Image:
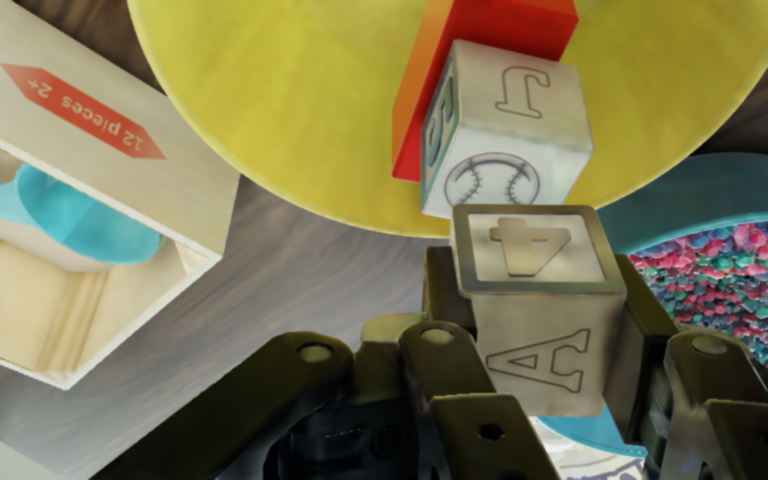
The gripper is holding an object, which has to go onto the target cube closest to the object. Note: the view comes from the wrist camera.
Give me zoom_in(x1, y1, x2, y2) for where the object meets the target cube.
zoom_in(280, 10, 750, 480)
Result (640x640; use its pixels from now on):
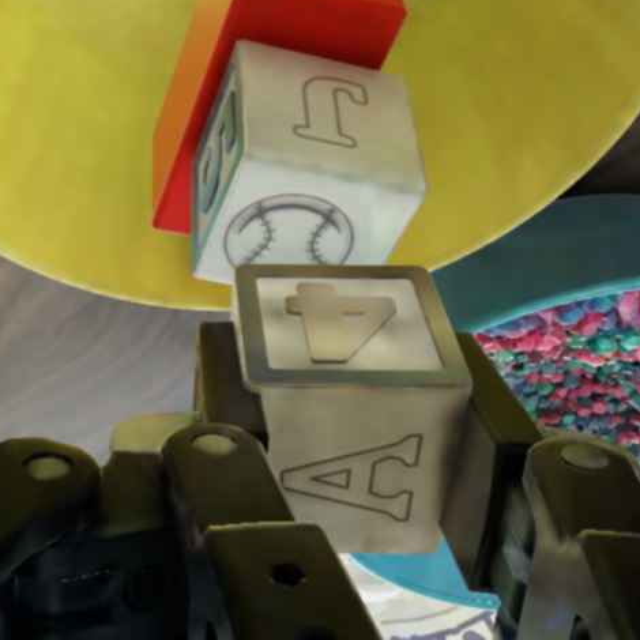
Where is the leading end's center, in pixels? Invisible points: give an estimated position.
(321,346)
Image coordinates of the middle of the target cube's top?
(304,238)
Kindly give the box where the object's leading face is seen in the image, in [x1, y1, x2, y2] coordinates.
[225, 262, 427, 422]
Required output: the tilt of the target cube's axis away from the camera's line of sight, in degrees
45°
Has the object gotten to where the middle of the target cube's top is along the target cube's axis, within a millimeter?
no
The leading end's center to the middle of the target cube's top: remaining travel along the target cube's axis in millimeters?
17 mm
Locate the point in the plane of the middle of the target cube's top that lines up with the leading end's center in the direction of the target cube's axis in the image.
(314,270)
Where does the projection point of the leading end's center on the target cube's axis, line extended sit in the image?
(312,314)
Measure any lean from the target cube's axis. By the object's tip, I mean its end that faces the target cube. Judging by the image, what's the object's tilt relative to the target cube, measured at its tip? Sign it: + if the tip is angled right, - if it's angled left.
-4°
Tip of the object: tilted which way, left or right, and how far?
4° to the left
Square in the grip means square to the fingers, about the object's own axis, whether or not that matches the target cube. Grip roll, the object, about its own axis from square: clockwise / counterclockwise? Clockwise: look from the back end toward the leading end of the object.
counterclockwise
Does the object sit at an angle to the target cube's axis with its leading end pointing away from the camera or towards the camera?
away
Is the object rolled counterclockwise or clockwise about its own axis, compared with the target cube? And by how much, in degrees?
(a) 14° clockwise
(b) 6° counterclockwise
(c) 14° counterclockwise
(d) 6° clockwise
c
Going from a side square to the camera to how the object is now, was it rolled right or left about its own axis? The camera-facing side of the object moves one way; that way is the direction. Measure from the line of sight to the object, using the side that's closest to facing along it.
right
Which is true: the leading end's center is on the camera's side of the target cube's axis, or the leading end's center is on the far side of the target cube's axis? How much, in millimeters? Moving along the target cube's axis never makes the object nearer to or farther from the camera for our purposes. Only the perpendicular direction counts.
far side, 8 mm
